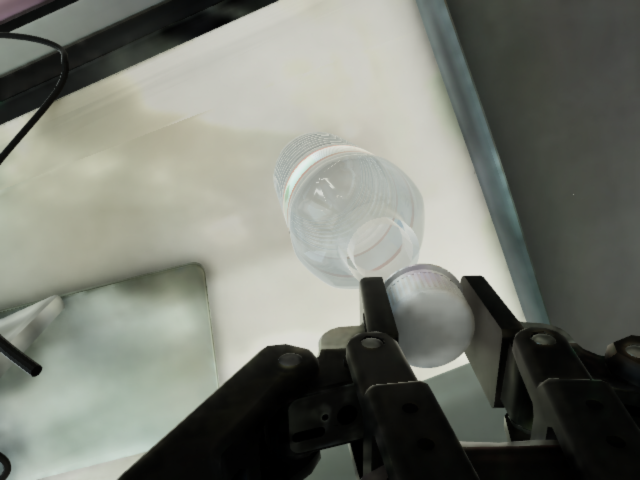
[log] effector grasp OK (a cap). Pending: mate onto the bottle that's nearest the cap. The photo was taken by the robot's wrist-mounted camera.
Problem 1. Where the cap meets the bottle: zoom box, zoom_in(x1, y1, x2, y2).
zoom_in(260, 190, 470, 400)
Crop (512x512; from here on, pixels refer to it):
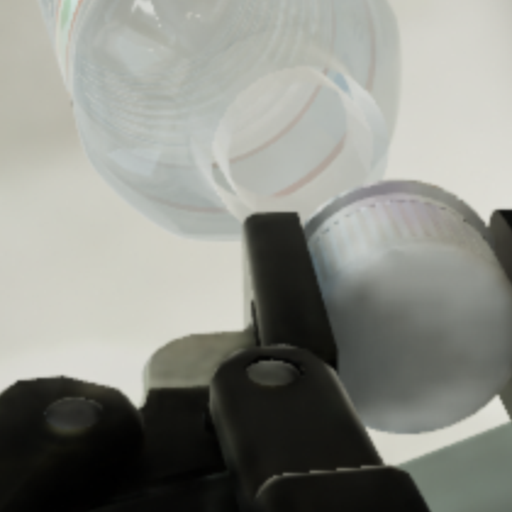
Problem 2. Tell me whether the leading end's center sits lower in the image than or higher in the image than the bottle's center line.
lower
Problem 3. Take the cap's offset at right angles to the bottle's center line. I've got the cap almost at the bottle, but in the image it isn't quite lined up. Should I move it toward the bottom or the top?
top
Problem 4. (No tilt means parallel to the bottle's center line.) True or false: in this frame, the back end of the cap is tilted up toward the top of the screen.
False
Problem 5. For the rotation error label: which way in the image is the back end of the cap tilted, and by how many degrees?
Left, 7°
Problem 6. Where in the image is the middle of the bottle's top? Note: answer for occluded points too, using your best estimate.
x=300, y=154
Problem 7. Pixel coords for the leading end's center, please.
x=389, y=278
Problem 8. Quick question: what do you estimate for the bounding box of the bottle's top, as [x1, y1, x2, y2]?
[227, 82, 373, 224]
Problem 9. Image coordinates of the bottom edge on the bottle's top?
x=298, y=226
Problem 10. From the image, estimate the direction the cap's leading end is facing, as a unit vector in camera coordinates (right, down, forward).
[-0.01, -0.34, 0.94]
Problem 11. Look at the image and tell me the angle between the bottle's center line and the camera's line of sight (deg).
22 degrees
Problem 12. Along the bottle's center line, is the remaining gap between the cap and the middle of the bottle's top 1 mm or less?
no
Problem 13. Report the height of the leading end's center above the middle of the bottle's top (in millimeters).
33.5 mm
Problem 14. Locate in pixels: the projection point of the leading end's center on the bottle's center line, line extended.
x=367, y=231
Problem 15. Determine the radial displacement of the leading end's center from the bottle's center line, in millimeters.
7.1 mm
